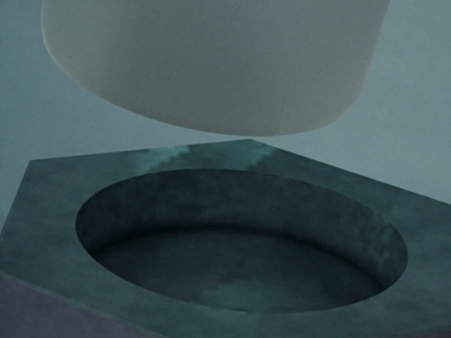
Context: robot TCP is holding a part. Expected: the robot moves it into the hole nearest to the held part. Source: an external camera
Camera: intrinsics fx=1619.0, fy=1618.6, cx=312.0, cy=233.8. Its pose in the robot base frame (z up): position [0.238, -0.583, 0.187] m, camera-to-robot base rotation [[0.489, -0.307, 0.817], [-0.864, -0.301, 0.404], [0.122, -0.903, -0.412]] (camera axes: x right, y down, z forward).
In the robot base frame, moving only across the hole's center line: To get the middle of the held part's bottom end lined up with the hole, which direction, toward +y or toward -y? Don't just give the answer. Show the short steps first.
Move to the right ≈ 14.0 mm, along [0.50, -0.87, 0.00]
Move further from the camera ≈ -10.5 mm, along [0.87, 0.50, 0.00]
y: 14.0 × -0.87 + -10.5 × 0.5 = -17.4 mm
=> -y

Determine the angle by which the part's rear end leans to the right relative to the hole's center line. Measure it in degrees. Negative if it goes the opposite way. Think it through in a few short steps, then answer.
Lower end at [202, 60]
10 mm back along its center line: [210, 21]
If it were straight, that would be at [206, 19]
The difference has a component of 4.3 px to the right
At about 4.36 px/mm, that's 4.3 / 4.36 = 1.0 mm
Its rear end leans asin(1.0 / 10) = 6° that way, so its lower end points to the left
=> 6

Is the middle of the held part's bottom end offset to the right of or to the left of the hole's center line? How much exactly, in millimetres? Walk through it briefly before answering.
Lower end at [202, 60], hole at [243, 234]
Gap along the axis ≈ 38.5 mm
Pushed straight in, it lands at [187, 210]
Its miss has a component of 58.5 px to the left
Scale that way ≈ 4.17 px/mm
Offset = 58.5 / 4.17 = 14.0 mm
=> 14.0 mm left

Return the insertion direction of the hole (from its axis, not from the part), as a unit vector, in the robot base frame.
[0.00, 0.00, -1.00]

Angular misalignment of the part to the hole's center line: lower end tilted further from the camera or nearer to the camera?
further

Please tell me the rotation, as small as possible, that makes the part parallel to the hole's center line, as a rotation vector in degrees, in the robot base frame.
[-8, 3, 0]

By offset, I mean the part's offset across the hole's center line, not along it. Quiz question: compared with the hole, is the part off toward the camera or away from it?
Away from it

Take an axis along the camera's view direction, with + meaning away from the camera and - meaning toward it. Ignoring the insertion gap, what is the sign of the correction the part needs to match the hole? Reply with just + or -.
-

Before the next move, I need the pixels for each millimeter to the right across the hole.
4.2

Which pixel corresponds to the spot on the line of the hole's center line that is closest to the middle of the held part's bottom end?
[260, 81]
